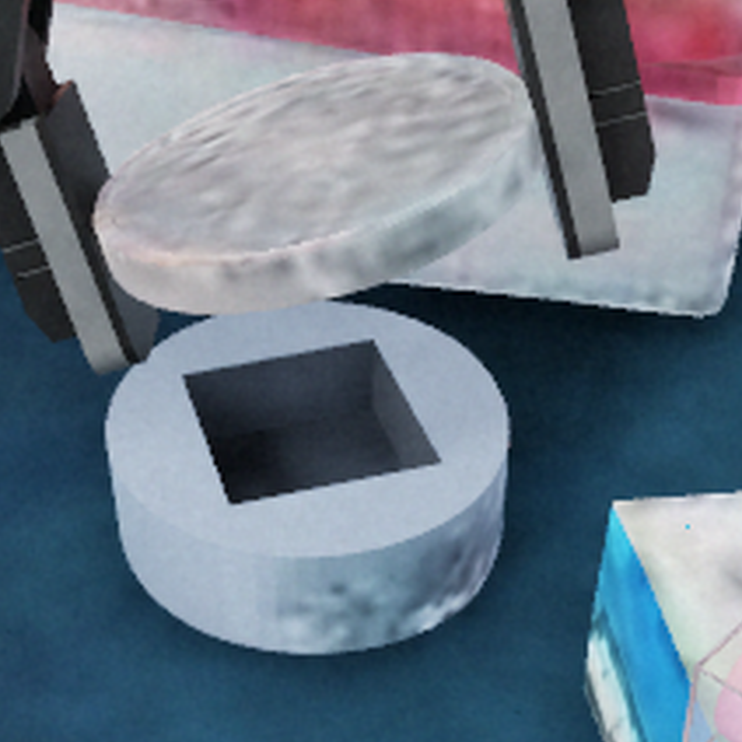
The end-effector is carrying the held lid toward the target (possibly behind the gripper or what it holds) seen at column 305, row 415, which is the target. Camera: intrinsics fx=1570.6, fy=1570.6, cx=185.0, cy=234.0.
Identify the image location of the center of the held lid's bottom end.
(318, 195)
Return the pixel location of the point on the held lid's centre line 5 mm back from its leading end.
(308, 163)
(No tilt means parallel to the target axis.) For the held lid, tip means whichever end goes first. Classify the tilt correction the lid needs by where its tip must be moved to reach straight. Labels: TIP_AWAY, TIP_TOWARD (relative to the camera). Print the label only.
TIP_AWAY
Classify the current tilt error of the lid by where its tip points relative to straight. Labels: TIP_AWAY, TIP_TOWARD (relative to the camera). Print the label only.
TIP_TOWARD
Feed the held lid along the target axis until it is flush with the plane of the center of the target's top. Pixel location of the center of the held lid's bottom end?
(323, 412)
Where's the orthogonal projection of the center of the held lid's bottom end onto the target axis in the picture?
(298, 198)
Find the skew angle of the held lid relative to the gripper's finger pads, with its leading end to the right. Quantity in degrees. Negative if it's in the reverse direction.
0
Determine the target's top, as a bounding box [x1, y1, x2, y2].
[105, 302, 505, 557]
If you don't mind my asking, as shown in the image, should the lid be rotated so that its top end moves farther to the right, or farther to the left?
Its top end should move 14° farther to the right.
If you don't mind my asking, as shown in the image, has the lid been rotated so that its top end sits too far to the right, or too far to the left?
Its top end sits 14° too far to the left.
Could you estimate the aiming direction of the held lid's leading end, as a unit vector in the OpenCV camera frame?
[0.31, 0.86, 0.40]
